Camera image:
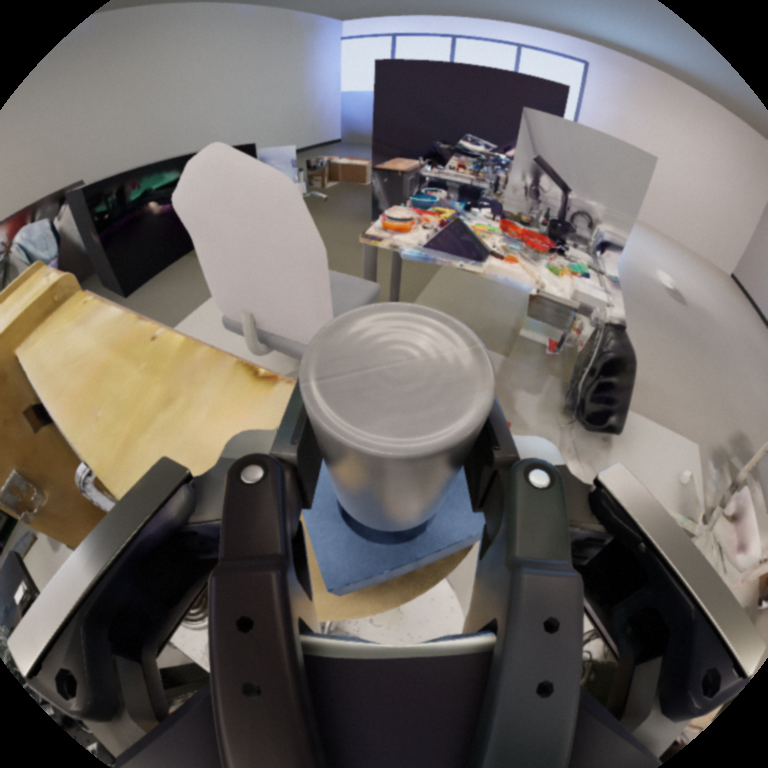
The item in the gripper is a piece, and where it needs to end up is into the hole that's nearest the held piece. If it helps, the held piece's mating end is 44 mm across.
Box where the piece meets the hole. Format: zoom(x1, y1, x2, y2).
zoom(280, 300, 570, 590)
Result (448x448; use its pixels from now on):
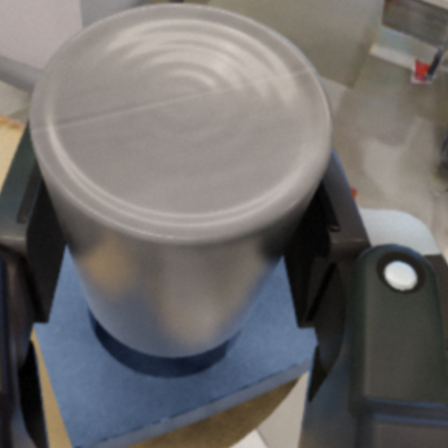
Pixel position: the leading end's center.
(171, 270)
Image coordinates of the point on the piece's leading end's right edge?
(260, 281)
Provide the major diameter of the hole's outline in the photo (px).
160
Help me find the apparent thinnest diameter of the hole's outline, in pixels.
148
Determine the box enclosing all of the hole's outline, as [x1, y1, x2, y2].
[86, 229, 246, 377]
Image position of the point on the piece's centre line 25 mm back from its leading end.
(175, 223)
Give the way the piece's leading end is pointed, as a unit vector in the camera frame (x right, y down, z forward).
[-0.02, 0.61, 0.79]
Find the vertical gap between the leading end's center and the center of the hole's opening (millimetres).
20
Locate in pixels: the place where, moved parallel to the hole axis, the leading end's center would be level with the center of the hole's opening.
(166, 298)
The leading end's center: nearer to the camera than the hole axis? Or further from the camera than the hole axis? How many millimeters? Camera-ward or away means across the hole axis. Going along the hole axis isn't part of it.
0 mm
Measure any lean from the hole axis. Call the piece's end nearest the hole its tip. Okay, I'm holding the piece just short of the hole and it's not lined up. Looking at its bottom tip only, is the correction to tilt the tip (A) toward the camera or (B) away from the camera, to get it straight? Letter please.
A
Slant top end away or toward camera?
away
